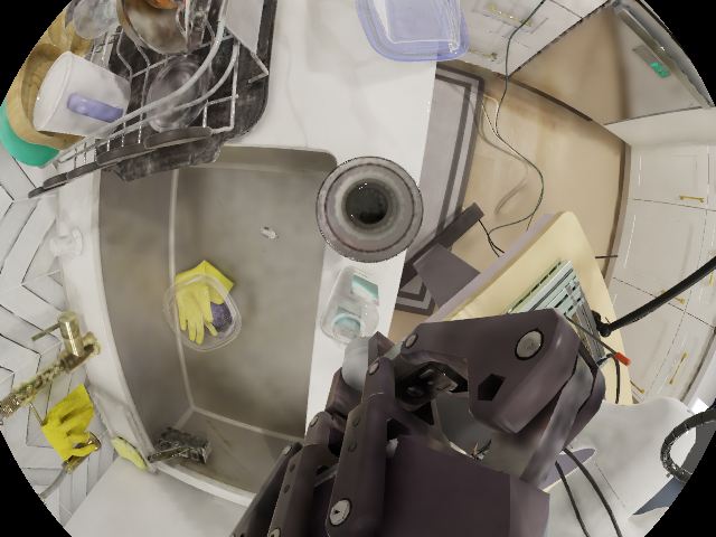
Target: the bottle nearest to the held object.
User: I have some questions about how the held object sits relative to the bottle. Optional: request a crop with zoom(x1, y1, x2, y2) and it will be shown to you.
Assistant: zoom(300, 280, 430, 410)
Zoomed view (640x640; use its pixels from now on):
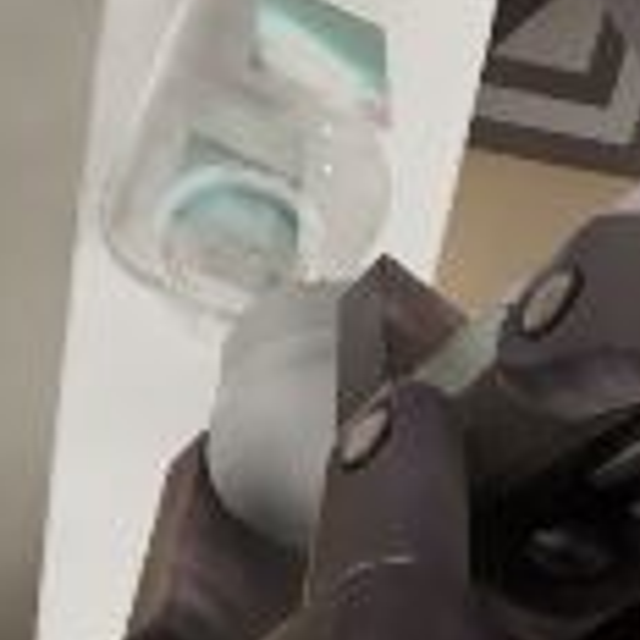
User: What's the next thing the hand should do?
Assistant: Tilt the held object's tail end 4.5° away from the viewer, pivoting on its leading end. Move the held object 12.2 mm to the left and 5.6 mm away from the viewer. Then slide it straight on.
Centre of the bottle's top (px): (228, 293)
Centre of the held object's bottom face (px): (323, 370)
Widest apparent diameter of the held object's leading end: 209 px
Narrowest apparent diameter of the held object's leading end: 179 px
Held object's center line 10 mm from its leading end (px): (324, 415)
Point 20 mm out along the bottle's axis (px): (214, 377)
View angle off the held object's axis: 28.5°
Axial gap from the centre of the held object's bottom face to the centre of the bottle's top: 24.8 mm
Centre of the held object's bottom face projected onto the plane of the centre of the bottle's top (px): (327, 265)
